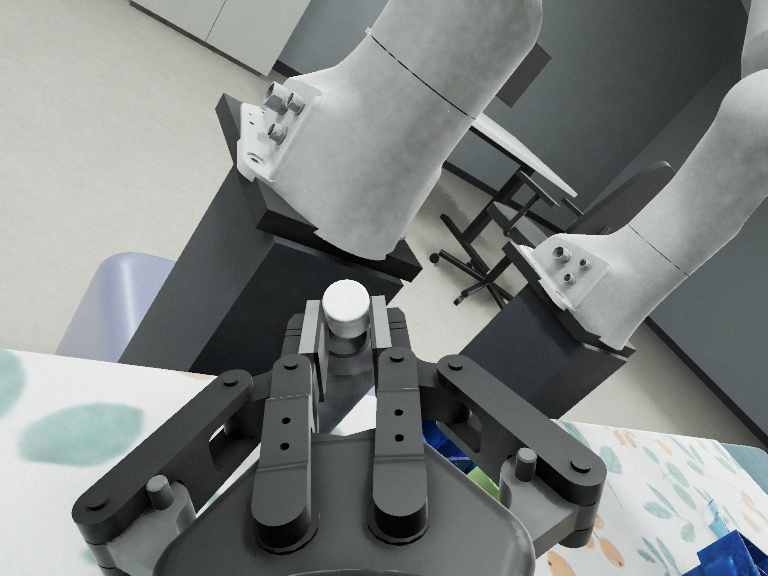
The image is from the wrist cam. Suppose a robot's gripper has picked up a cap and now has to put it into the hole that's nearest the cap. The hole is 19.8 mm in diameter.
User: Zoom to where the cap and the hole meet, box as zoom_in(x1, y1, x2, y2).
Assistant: zoom_in(290, 270, 400, 380)
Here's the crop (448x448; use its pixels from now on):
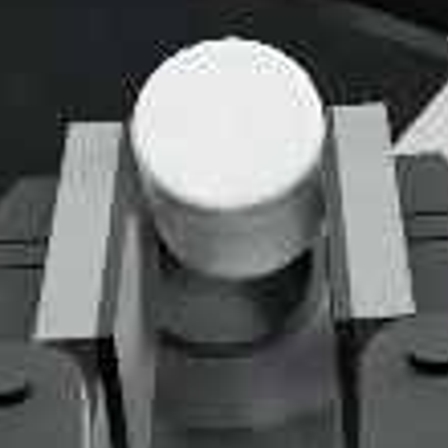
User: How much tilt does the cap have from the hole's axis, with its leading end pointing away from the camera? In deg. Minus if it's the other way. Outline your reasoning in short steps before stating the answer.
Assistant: Leading end at [238, 196]
10 mm back along its center line: [232, 156]
If it were straight, that would be at [242, 139]
The difference has a component of 16.2 px toward the camera
At about 8.51 px/mm, that's 16.2 / 8.51 = 1.9 mm
Its rear end leans asin(1.9 / 10) = 11° that way, so its leading end points away from the camera
Answer: +11
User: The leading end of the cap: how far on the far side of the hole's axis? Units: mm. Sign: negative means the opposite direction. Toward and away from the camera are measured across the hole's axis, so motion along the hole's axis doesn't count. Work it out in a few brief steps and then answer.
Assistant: Leading end at [238, 196], hole at [218, 260]
Gap along the axis ≈ 11.4 mm
Pushed straight in, it lands at [235, 256]
Its miss has a component of 5.0 px away from the camera
Scale that way ≈ 8.14 px/mm
Offset = 5.0 / 8.14 = 0.6 mm
Answer: +0.6
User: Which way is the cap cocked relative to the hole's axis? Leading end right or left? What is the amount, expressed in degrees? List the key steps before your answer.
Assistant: Leading end at [238, 196]
10 mm back along its center line: [232, 156]
If it were straight, that would be at [242, 139]
The difference has a component of 9.0 px left
At about 10.37 px/mm, that's 9.0 / 10.37 = 0.9 mm
Its rear end leans asin(0.9 / 10) = 5° that way, so its leading end points right
Answer: Right, 5 degrees
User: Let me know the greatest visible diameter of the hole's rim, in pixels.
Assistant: 189 px
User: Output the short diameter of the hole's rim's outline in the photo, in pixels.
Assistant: 160 px
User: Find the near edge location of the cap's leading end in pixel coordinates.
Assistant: [235, 280]
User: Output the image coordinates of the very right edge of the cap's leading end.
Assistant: [327, 198]
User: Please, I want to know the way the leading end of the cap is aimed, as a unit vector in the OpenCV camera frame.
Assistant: [0.00, 0.44, 0.90]
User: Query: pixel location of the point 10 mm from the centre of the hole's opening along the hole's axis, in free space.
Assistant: [221, 208]
